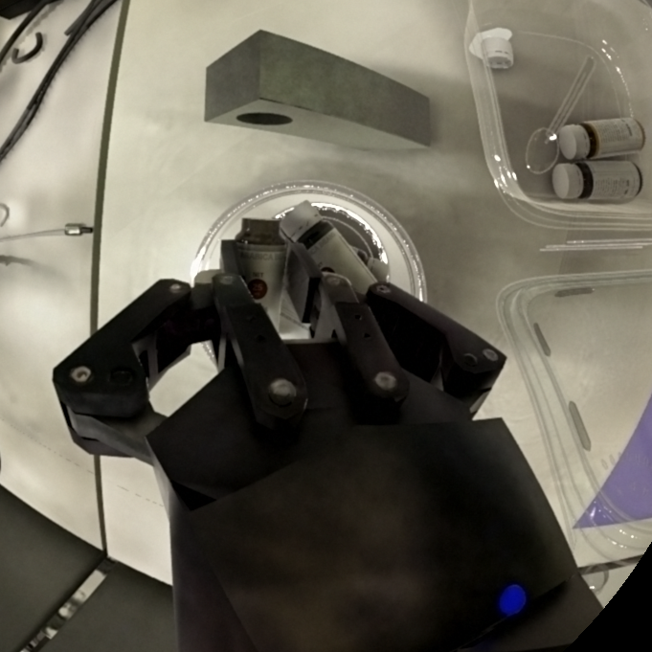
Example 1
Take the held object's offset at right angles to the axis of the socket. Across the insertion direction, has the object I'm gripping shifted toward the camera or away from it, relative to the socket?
It has shifted away from the camera.
